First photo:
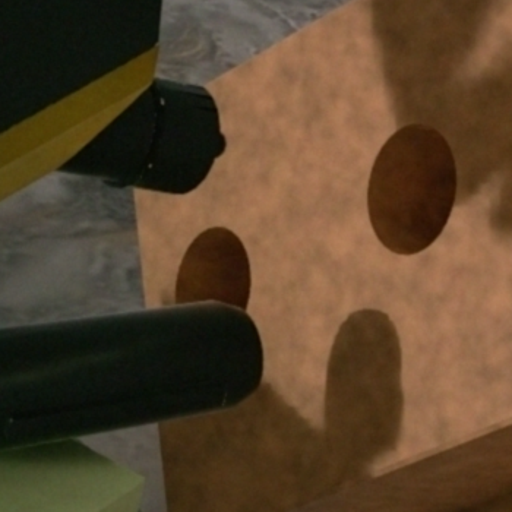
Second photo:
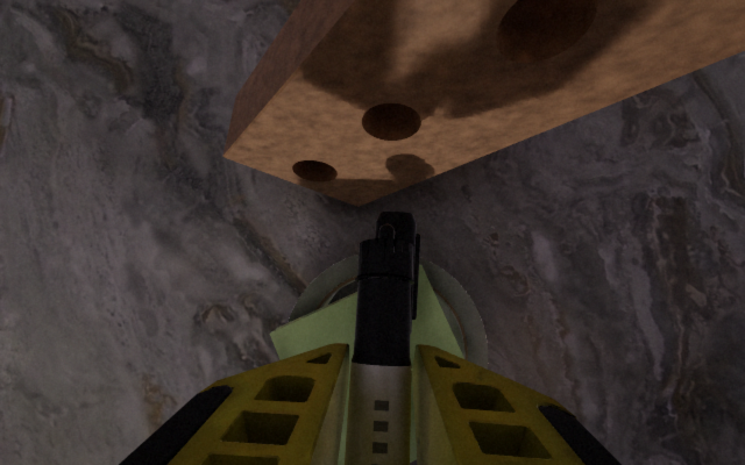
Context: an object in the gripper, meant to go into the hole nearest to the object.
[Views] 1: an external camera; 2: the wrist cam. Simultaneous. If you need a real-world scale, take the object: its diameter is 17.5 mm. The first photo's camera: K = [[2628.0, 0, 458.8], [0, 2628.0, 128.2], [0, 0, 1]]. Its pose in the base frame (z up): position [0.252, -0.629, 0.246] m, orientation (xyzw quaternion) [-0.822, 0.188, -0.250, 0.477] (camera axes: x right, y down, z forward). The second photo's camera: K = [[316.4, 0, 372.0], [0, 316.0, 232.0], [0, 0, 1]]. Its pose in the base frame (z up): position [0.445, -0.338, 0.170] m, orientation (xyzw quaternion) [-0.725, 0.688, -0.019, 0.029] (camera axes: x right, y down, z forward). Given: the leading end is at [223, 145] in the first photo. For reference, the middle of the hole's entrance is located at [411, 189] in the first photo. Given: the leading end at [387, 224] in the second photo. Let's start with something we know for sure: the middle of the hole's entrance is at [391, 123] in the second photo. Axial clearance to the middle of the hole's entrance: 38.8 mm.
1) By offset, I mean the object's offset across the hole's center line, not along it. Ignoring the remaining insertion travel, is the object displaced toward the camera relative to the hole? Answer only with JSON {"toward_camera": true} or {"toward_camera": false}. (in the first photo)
{"toward_camera": true}
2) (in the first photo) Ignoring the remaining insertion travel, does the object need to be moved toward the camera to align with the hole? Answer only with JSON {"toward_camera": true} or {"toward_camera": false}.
{"toward_camera": false}
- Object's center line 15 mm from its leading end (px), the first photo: [142, 131]
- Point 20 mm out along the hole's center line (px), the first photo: [315, 173]
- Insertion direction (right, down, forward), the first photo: [0.73, 0.14, 0.67]
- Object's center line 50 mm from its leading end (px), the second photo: [379, 401]
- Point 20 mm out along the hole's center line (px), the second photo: [389, 173]
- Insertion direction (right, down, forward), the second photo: [0.05, -0.95, 0.30]
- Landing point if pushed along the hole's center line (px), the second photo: [391, 120]
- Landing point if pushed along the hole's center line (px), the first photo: [415, 178]
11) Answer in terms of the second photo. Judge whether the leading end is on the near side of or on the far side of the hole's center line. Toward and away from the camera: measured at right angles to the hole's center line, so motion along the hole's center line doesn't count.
Near side
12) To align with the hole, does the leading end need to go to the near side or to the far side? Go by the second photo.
Far side
